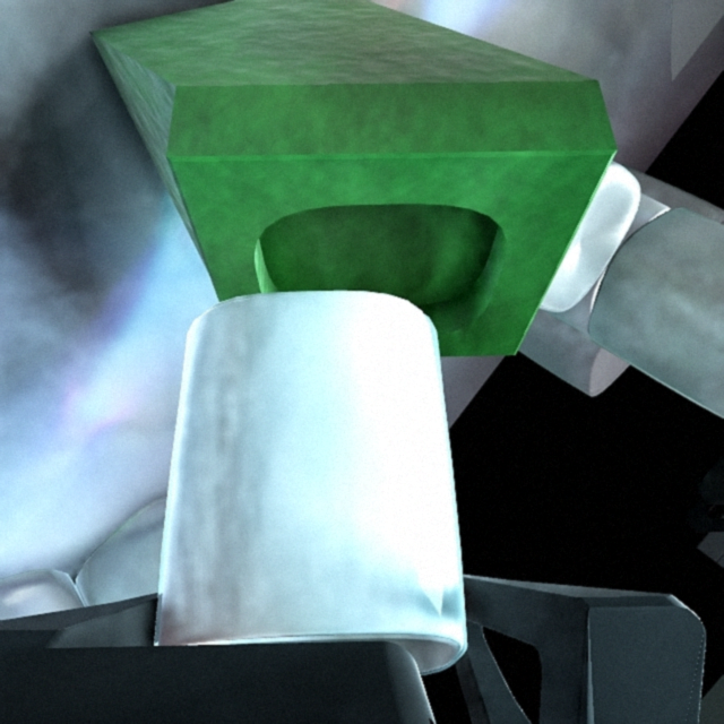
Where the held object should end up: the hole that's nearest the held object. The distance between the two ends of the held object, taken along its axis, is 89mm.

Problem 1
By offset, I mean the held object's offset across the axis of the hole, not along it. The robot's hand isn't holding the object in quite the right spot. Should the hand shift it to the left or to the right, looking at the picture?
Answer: It should shift it to the right.

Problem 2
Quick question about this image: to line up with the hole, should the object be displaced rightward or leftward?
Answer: It should be displaced rightward.

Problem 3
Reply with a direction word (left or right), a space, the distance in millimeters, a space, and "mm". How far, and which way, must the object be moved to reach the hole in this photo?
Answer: right 20.8 mm

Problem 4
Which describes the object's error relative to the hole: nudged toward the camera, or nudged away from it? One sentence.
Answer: It's nudged away from the camera.

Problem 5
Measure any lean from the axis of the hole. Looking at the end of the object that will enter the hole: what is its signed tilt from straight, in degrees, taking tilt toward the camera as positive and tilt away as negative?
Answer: -7°

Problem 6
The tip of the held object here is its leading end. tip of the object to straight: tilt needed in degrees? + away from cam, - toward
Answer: -7°

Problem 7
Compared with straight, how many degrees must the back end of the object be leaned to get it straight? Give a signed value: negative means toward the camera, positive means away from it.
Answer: +7°
